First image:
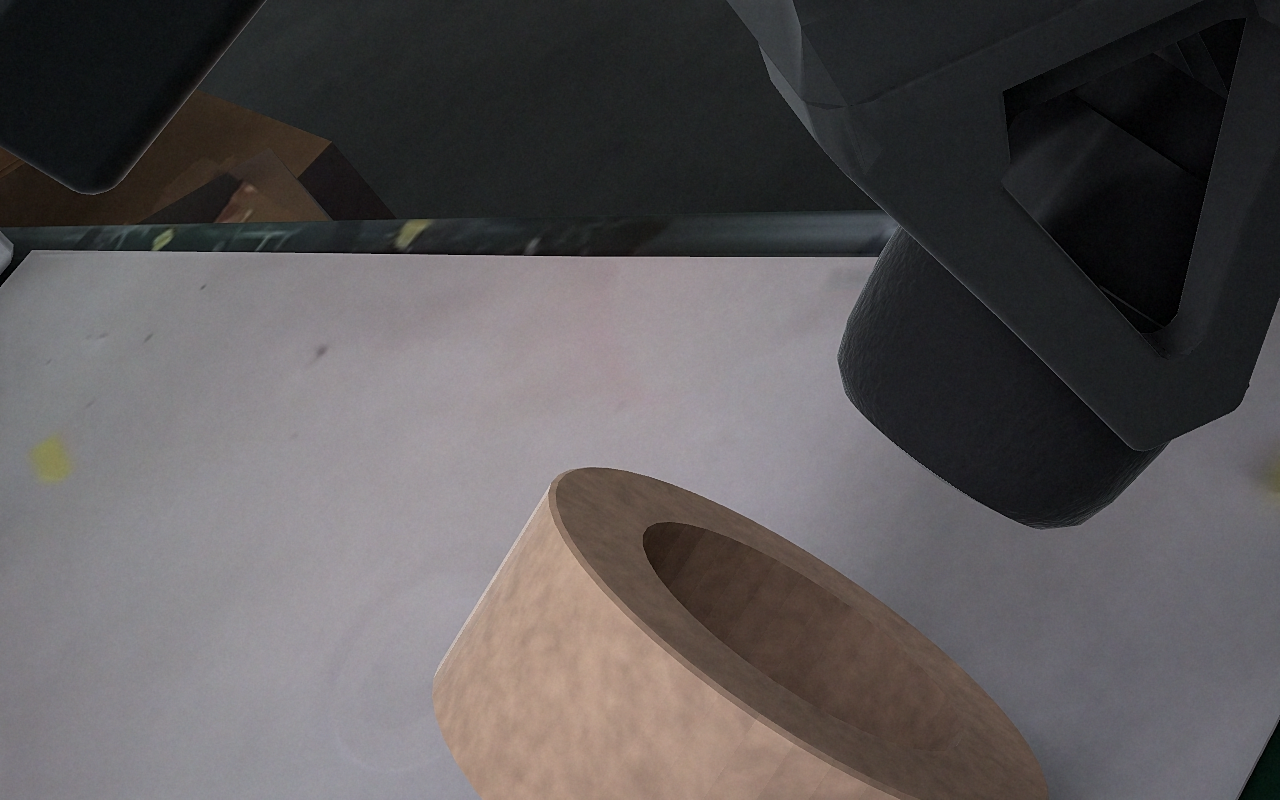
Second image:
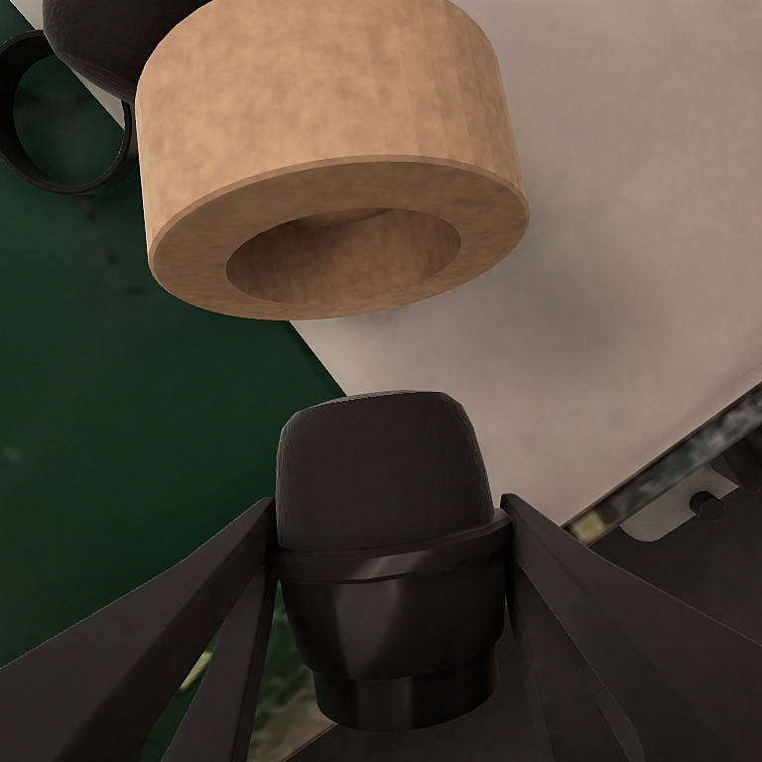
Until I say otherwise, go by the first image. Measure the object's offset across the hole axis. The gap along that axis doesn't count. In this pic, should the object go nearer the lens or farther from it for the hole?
Nearer

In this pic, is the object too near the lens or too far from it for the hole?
Too far

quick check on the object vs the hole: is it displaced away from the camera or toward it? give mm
away from the camera, 3.1 mm

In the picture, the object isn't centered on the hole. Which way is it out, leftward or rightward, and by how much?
Rightward, 2.7 mm

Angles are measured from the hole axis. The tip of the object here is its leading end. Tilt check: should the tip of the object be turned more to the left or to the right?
right

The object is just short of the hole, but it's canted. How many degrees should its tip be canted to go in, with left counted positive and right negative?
-2°
